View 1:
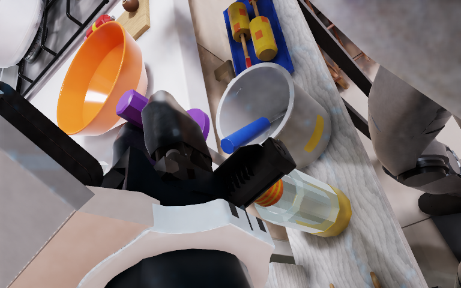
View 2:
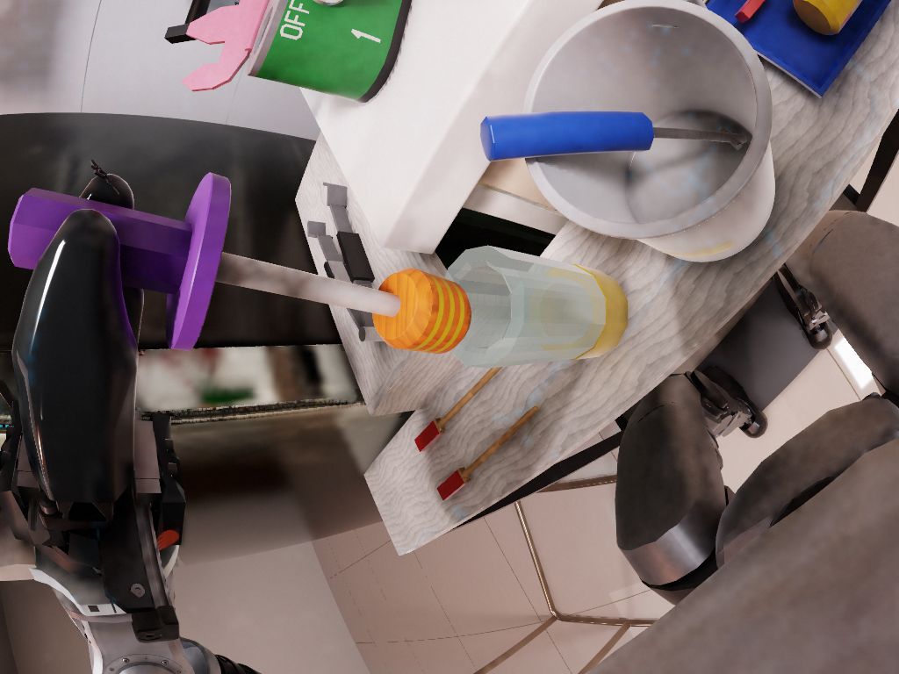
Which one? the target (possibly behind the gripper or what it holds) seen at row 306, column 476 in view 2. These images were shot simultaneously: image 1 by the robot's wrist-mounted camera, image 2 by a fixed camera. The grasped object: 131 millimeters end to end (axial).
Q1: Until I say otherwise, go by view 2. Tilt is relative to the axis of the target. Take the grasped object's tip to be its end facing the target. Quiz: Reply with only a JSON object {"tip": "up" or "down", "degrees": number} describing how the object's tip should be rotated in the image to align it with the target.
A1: {"tip": "up", "degrees": 8.4}

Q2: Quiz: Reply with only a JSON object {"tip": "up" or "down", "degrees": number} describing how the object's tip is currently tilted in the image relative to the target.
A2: {"tip": "down", "degrees": 8.4}

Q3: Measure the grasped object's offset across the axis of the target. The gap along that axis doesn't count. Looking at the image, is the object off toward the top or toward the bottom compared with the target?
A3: It's off toward the bottom of the image.

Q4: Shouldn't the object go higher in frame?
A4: Yes

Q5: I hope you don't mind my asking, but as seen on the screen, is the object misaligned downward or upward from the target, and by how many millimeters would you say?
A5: Downward, 5 mm

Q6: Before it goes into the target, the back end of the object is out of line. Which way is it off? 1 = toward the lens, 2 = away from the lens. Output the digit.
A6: 1

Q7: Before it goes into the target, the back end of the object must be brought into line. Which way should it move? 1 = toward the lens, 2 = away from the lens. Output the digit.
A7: 2
